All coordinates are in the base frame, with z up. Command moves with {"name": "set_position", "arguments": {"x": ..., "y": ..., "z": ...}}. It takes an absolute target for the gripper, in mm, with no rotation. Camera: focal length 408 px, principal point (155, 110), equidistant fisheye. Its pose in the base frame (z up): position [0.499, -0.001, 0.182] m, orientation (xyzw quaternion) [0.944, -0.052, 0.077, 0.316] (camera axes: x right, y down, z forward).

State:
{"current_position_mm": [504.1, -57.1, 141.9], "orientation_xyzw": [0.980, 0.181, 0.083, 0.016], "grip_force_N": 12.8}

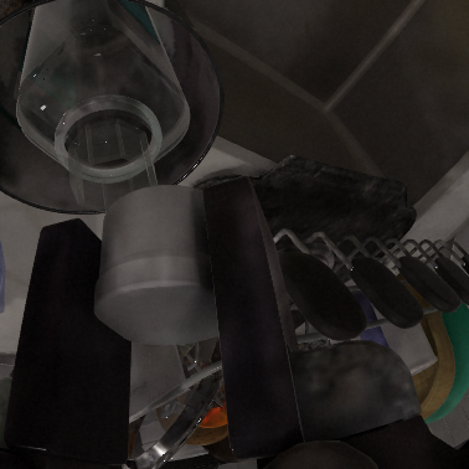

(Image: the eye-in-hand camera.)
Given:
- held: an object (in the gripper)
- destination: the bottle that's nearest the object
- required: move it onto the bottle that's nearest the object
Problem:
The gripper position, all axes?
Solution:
[504.1, -57.1, 141.9]

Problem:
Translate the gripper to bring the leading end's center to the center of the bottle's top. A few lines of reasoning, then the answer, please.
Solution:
Now at [504.1, -57.1, 141.9]
Move by [-8.2, 0.3, -11.8]
x: 504.1 - 8.2 = 495.9
y: -57.1 + 0.3 = -56.8
z: 141.9 - 11.8 = 130.1
Answer: {"name": "set_position", "arguments": {"x": 495.9, "y": -56.8, "z": 130.1}}
